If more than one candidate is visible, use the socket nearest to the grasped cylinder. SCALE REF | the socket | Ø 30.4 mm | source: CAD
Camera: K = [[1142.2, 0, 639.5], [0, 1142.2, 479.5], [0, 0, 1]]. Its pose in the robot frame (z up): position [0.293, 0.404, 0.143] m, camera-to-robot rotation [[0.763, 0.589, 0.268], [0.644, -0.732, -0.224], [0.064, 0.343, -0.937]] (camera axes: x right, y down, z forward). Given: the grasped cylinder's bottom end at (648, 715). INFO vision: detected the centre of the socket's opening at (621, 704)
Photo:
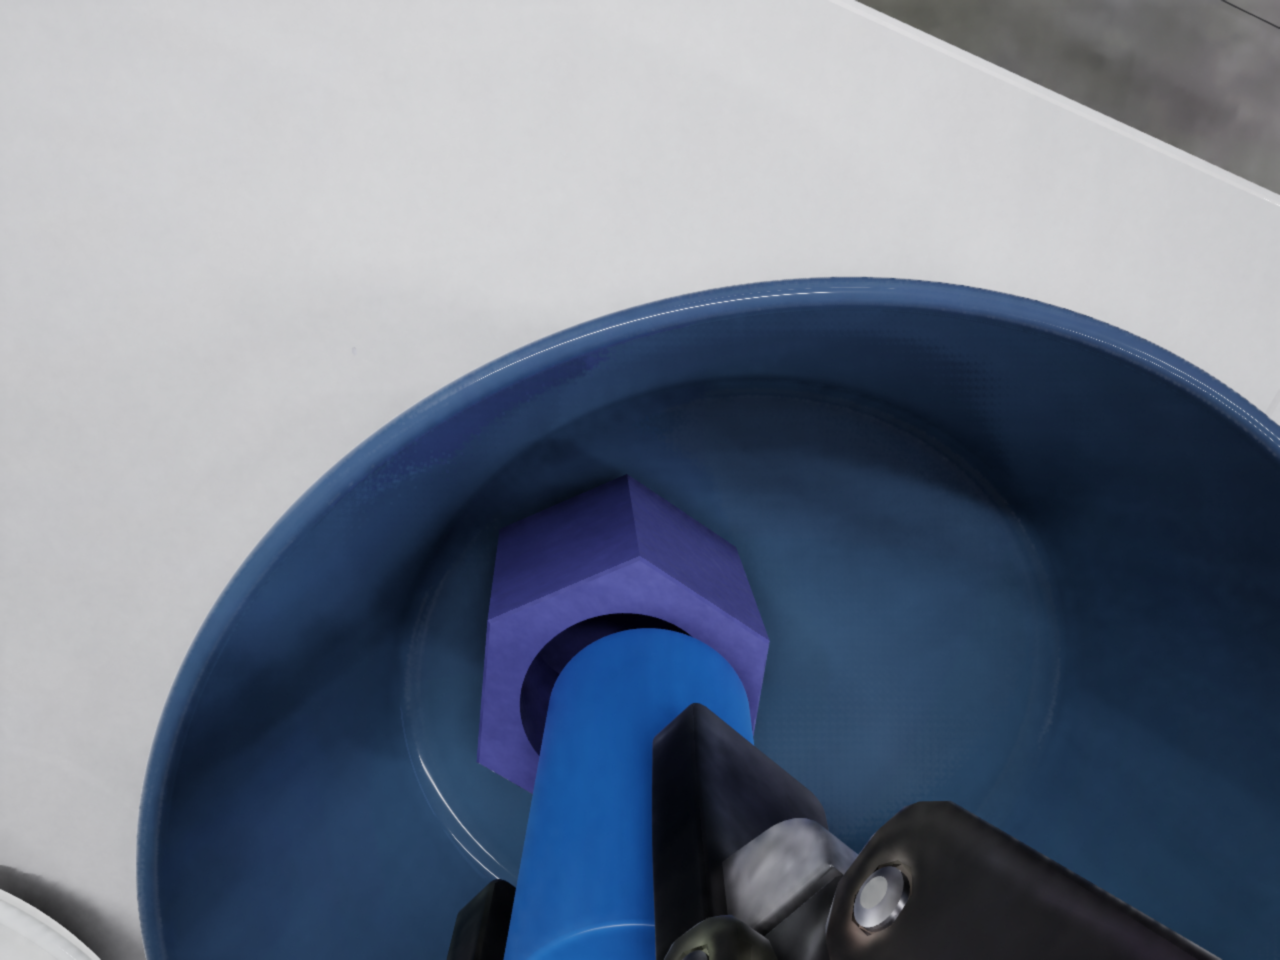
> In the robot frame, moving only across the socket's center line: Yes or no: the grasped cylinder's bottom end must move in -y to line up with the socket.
yes
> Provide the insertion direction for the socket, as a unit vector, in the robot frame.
[0.00, 0.00, -1.00]
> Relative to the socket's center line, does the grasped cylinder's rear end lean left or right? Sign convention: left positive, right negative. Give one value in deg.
4.9
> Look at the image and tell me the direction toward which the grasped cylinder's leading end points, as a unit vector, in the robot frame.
[0.06, 0.06, -1.00]
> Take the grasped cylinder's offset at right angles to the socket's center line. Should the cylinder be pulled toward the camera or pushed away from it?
pulled
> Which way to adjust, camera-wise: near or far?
Near.
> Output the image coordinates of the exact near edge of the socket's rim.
(610, 613)
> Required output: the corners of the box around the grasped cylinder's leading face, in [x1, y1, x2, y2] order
[548, 626, 749, 799]
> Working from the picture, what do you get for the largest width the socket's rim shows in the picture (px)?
203
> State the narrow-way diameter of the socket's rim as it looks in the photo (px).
175
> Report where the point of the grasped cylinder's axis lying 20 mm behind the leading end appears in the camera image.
(646, 798)
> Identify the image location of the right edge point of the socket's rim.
(722, 692)
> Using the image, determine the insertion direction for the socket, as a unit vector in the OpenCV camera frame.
[-0.06, -0.34, 0.94]
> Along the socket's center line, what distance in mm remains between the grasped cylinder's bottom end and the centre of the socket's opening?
2.7 mm
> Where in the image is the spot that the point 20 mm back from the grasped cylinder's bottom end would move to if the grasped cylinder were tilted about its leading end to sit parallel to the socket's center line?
(659, 797)
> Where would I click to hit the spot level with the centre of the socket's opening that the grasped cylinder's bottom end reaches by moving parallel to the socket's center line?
(647, 706)
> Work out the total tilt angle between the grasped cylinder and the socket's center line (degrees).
4.9
